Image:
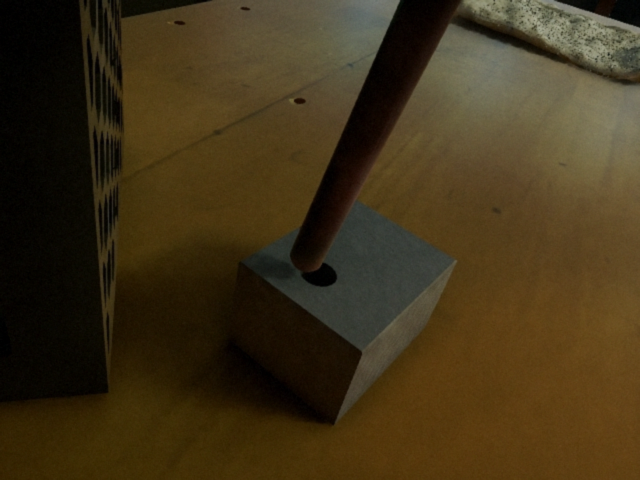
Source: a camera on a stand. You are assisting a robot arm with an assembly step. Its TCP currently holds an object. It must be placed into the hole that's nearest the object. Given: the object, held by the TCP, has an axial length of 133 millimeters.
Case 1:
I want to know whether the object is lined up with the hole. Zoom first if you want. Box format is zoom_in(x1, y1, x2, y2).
zoom_in(240, 140, 400, 300)
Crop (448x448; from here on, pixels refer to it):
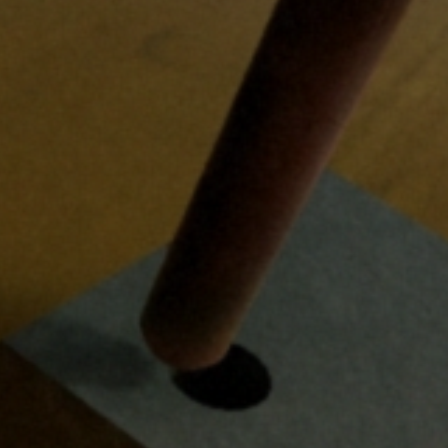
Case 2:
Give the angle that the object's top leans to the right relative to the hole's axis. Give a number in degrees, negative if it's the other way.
8
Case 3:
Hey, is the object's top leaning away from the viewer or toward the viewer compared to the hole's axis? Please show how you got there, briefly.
If it were straight, the object would be seen about 50° from end-on
It's seen about 39° from end-on
Its top leans 50 - 39 = 11° toward the viewer, so its bottom points away from the viewer
Answer: toward
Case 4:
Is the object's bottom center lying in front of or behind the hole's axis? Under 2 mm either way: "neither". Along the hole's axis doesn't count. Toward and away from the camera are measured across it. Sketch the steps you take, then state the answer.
Bottom at (178, 341), hole at (219, 373)
Gap along the axis ≈ 3.8 mm
Pushed straight in, it lands at (171, 369)
Its miss has a component of 8.9 px toward the viewer
Scale that way ≈ 6.55 px/mm
Offset = 8.9 / 6.55 = 1.4 mm
Answer: neither
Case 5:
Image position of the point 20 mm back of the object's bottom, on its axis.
(240, 212)
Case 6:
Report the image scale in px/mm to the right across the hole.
9.9
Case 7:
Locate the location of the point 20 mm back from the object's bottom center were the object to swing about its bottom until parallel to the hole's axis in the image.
(219, 177)
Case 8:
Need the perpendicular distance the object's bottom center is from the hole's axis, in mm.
4.9
